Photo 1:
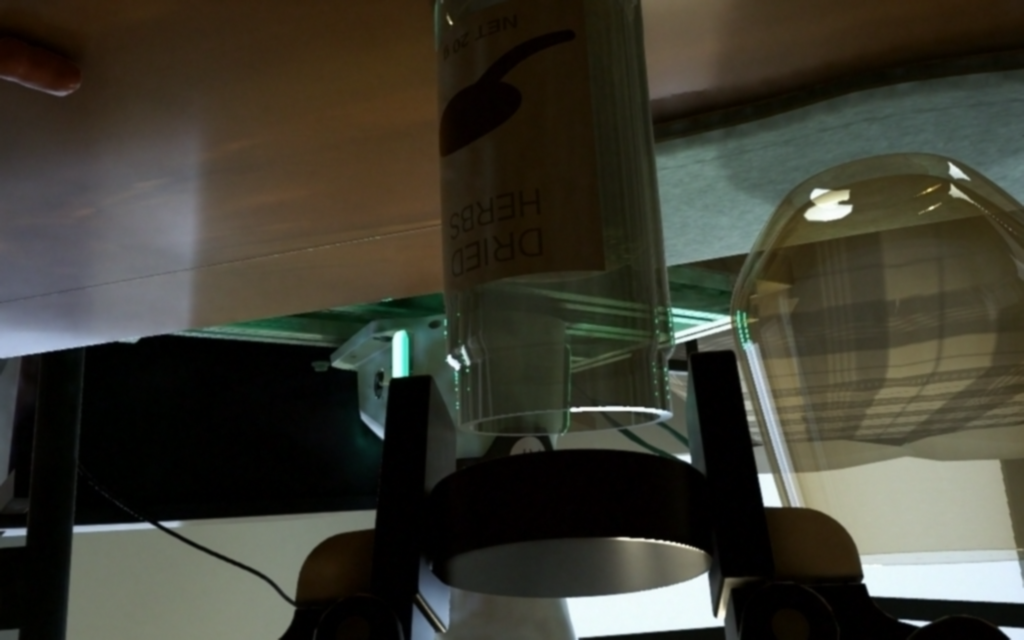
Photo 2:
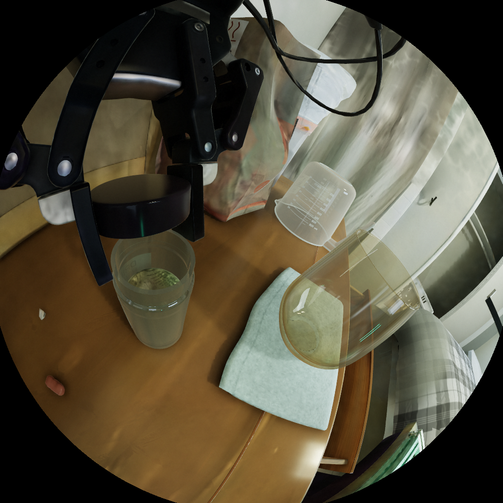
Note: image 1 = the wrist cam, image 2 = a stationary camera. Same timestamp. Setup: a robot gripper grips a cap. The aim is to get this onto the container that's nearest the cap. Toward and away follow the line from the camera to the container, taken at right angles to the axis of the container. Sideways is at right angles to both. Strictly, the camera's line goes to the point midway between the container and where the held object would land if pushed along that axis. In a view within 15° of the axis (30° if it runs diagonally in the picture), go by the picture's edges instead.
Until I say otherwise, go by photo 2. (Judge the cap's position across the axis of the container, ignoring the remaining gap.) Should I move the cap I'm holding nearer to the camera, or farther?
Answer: I should move it nearer.
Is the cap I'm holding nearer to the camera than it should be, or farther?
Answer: It's farther than it should be.
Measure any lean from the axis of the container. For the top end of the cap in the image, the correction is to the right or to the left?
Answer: right
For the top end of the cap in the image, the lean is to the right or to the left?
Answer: left
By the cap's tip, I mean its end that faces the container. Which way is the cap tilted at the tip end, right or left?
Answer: Right
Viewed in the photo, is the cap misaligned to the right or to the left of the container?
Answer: Left
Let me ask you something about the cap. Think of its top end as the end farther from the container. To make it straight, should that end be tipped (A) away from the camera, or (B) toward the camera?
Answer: B
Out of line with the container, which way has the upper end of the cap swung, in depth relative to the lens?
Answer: Away from the lens
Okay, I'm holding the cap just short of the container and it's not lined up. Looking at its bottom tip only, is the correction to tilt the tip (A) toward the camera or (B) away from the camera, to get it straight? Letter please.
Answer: B
